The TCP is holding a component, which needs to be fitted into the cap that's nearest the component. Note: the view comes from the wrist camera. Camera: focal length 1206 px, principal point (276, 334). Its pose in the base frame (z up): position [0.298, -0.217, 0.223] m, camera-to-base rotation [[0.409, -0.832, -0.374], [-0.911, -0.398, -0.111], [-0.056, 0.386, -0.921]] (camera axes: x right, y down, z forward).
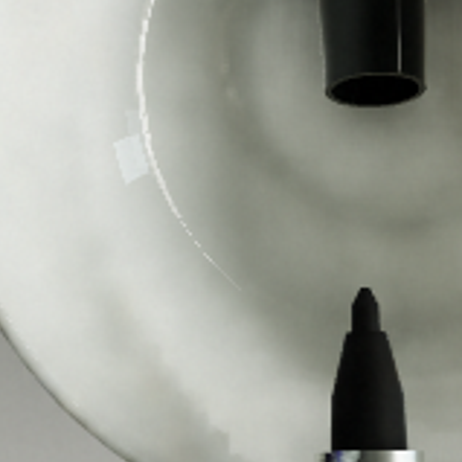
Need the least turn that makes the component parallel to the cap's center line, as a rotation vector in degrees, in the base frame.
[0, 0, 0]
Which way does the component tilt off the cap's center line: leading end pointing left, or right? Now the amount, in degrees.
0°
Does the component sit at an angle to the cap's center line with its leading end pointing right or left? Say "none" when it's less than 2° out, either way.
none
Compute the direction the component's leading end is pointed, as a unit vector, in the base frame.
[0.76, 0.39, -0.51]
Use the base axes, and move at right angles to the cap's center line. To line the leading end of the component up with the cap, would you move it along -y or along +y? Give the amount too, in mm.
-y, 4 mm
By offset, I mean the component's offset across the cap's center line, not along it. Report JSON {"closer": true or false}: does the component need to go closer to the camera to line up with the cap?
{"closer": false}
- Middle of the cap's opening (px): (375, 90)
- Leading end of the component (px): (365, 286)
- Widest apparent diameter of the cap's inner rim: 88 px
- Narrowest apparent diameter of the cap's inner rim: 30 px
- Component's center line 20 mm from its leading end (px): (368, 425)
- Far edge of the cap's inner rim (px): (375, 105)
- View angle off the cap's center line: 70°
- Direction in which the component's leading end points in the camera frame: [-0.02, -0.99, 0.14]
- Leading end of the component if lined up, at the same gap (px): (381, 294)
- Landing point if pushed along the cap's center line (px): (359, 76)
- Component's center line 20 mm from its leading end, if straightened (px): (368, 425)
